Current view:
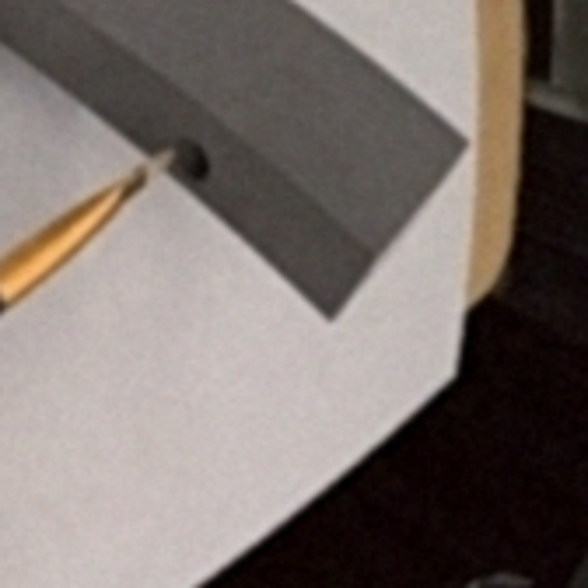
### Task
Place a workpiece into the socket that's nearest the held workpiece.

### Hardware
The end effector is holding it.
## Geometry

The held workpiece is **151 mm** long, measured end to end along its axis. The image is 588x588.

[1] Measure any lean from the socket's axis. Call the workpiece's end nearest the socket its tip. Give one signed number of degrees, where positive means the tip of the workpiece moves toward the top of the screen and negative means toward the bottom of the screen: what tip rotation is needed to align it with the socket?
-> 4
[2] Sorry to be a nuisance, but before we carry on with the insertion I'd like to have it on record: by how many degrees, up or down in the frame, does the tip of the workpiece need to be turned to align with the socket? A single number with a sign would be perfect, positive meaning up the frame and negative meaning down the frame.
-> +4°
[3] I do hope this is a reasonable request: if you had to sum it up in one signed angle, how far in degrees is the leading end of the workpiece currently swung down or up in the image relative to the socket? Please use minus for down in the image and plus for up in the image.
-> -4°
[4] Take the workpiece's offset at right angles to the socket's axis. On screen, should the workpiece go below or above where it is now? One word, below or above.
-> below
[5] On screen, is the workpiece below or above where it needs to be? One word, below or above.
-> above
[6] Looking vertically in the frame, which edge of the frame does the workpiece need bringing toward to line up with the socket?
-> The bottom edge
